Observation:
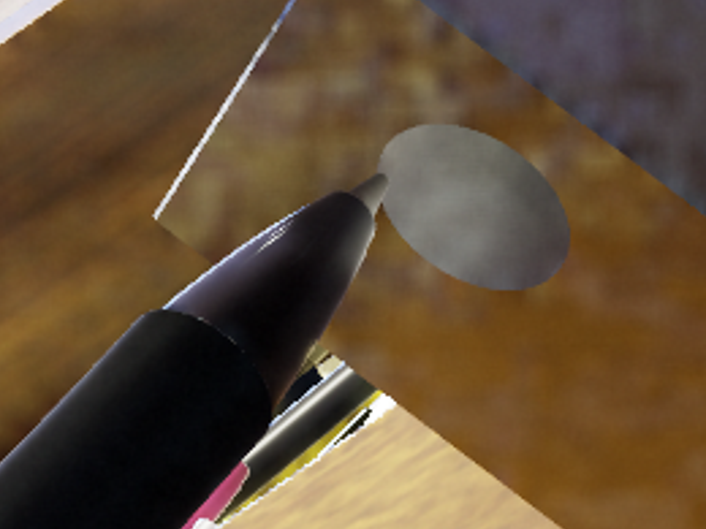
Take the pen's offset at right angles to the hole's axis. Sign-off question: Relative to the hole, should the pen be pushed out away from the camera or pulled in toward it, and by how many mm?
In toward the camera, 2 mm
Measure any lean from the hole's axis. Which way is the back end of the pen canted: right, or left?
It's canted left.
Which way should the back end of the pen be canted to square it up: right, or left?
It should be canted right.
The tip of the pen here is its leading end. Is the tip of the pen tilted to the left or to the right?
The tip is tilted to the right.
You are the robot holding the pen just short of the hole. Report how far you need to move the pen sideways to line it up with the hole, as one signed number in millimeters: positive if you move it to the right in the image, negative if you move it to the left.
+6 mm
